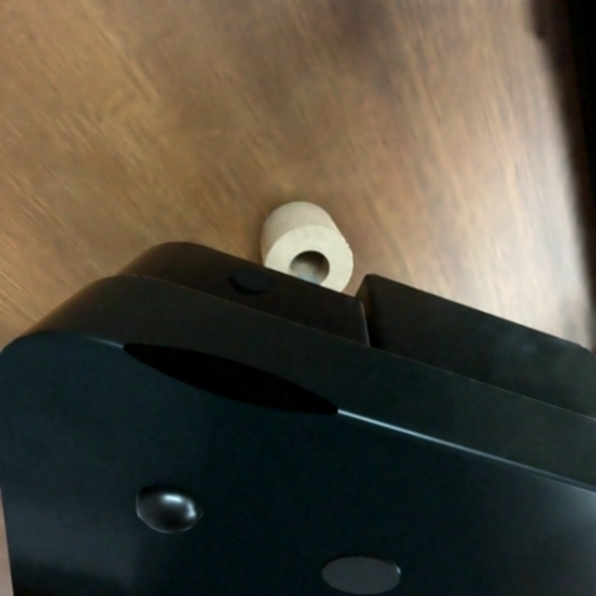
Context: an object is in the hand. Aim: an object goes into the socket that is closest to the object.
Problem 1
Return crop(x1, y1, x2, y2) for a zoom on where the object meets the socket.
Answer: crop(240, 230, 370, 360)
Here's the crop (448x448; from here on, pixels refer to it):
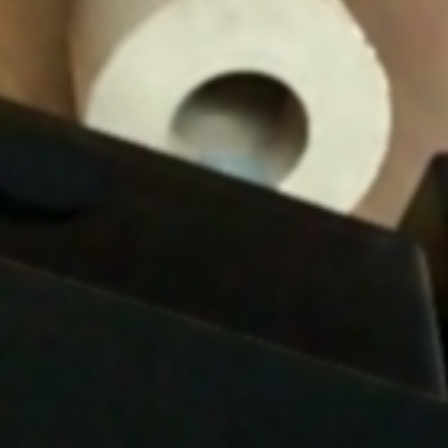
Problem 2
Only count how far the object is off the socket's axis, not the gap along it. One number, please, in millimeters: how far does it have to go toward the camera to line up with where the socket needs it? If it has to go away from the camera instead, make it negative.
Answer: +6.2 mm
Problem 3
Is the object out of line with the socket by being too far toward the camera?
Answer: No
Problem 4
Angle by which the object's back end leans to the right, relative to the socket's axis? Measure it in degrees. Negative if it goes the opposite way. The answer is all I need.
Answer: 5
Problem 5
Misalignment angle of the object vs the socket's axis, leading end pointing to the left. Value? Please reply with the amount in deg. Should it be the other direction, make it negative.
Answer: 5
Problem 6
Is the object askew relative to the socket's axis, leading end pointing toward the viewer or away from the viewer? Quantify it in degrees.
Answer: Toward, 4°
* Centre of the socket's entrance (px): (239, 136)
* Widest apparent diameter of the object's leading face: 109 px
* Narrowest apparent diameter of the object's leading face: 89 px
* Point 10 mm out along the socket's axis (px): (254, 178)
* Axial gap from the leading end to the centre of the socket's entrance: 0.9 mm
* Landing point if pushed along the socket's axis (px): (216, 193)
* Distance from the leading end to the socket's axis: 7.6 mm
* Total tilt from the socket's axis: 6°
